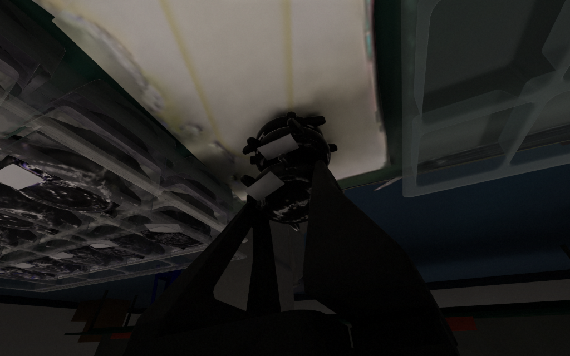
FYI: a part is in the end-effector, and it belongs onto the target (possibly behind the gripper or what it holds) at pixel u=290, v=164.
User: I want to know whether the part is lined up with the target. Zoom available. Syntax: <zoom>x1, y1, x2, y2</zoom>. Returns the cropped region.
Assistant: <zoom>230, 100, 360, 230</zoom>
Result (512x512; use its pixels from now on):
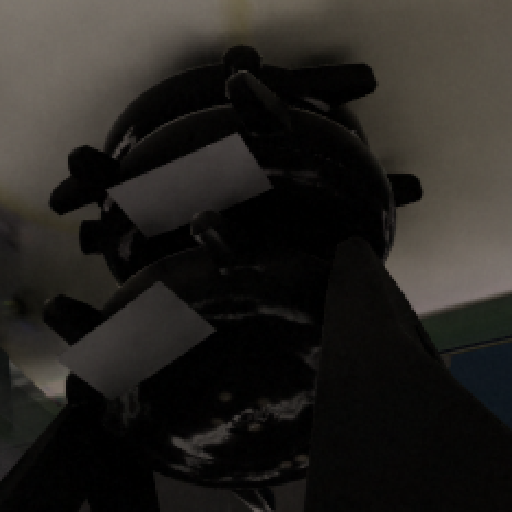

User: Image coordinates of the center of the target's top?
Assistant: x=237, y=253

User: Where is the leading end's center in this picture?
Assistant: x=238, y=352

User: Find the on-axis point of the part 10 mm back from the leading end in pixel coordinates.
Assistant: x=239, y=401

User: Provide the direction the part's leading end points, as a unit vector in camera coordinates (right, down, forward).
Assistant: [0.00, -0.66, 0.75]

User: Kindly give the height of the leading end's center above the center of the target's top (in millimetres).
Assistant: 8.9 mm

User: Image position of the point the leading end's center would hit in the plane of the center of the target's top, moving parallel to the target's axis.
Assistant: x=236, y=305

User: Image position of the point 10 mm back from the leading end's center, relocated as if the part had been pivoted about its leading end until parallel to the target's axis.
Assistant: x=241, y=410

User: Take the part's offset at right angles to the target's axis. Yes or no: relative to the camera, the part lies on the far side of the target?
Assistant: Yes

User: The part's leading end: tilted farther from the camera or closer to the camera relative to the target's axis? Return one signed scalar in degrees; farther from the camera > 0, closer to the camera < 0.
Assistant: 12
